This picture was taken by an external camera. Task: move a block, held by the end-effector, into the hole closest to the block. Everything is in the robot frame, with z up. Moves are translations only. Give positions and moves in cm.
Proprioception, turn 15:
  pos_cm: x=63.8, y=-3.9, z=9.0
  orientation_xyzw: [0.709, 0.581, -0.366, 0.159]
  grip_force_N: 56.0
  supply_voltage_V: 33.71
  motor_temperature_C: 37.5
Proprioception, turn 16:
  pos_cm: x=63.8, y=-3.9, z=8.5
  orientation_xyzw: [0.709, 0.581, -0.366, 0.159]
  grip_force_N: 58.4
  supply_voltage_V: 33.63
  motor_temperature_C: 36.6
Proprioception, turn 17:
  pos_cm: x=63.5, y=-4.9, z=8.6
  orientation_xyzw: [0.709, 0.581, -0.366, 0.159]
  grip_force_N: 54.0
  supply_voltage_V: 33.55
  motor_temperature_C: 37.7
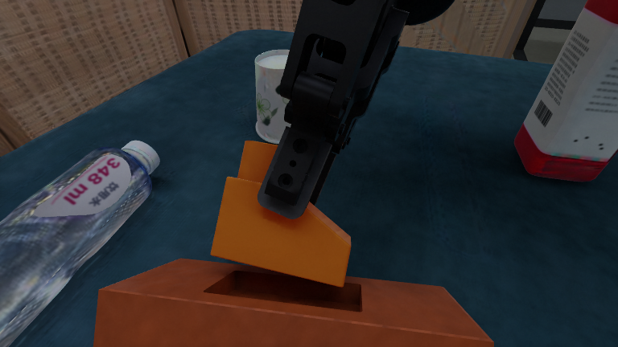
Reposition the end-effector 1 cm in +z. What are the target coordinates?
x=63.5, y=-4.9, z=9.6

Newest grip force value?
54.0 N
